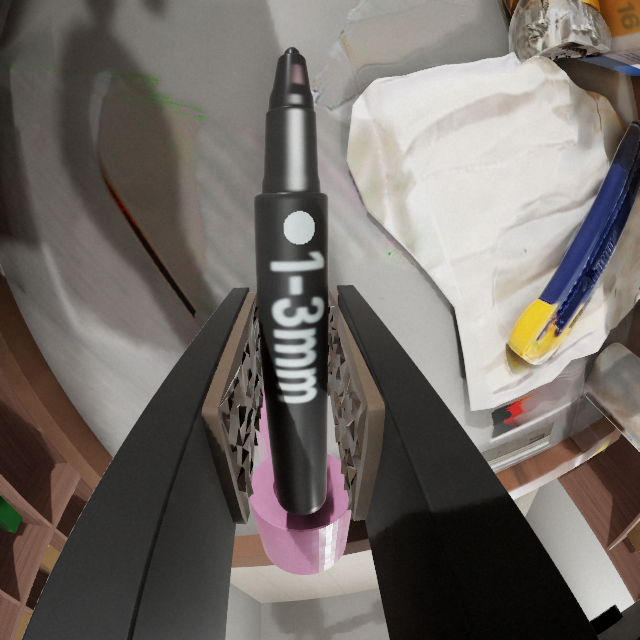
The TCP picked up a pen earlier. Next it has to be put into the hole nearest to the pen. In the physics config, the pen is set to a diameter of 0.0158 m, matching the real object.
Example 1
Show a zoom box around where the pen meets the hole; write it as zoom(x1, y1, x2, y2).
zoom(130, 270, 450, 590)
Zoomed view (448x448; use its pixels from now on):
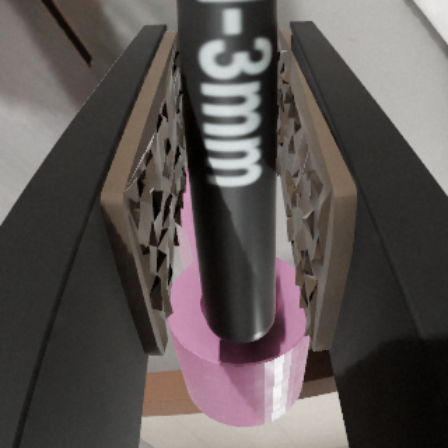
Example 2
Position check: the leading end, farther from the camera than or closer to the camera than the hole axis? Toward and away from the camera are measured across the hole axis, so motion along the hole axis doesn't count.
closer
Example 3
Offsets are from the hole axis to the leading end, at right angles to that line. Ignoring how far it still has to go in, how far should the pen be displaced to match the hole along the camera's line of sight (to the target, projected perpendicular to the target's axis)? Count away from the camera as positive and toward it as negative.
+7.5 mm
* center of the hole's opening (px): x=239, y=301
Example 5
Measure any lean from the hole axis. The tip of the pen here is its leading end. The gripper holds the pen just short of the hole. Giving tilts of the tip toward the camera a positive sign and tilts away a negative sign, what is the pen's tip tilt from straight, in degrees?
+6.2°
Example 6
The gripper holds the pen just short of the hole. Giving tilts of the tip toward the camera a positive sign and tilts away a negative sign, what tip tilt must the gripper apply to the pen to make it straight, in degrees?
-6.2°
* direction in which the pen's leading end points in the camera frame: [0.00, 0.95, 0.31]
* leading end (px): x=240, y=320
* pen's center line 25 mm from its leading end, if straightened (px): x=236, y=249
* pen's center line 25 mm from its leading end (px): x=235, y=240
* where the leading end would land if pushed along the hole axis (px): x=240, y=326
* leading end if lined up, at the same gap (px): x=239, y=295
